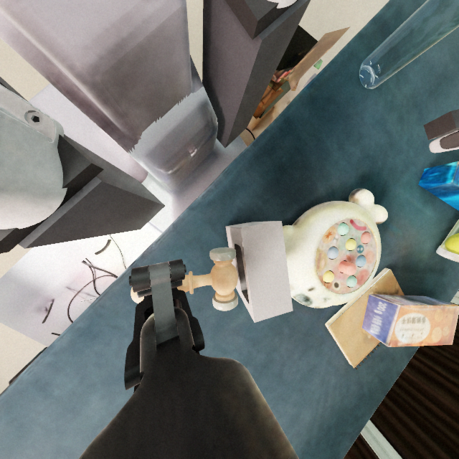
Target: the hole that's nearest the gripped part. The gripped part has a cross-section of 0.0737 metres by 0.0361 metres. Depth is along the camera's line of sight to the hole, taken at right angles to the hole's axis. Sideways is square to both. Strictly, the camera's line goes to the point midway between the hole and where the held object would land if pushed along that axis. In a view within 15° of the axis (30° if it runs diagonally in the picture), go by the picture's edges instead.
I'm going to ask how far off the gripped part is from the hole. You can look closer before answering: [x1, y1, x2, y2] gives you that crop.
[100, 160, 280, 340]
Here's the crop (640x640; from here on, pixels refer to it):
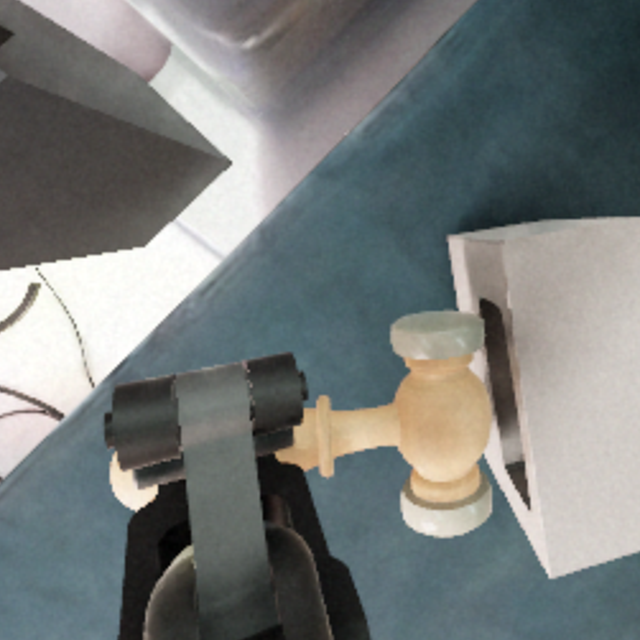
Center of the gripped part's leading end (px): [489, 408]
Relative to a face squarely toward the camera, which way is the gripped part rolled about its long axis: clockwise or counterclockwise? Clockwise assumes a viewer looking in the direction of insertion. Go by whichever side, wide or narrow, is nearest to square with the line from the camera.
Clockwise
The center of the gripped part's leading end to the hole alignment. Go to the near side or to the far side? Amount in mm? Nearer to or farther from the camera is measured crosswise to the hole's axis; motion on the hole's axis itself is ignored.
Unclear from this view: somewhere between 13.0 mm to the near side and 7.0 mm to the far side. A closer look or another angle would help.
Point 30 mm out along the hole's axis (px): [424, 415]
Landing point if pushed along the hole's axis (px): [503, 404]
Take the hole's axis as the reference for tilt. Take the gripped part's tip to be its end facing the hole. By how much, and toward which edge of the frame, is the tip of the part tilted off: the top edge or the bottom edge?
3.6° toward the bottom edge
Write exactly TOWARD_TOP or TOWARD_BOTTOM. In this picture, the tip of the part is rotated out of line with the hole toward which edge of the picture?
TOWARD_BOTTOM
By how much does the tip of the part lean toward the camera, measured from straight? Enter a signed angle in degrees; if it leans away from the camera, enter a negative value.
-6.2°
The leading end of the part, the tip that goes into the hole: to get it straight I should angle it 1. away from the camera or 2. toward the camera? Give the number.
2
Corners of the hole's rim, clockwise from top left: [476, 293], [502, 308], [533, 519], [503, 468]
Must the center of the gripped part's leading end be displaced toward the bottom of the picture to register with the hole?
No
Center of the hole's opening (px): [503, 397]
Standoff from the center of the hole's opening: 5.9 mm
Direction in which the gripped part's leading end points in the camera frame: [0.96, -0.07, 0.27]
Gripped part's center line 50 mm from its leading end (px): [353, 430]
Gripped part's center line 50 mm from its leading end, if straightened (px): [355, 439]
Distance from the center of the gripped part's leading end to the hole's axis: 3.3 mm
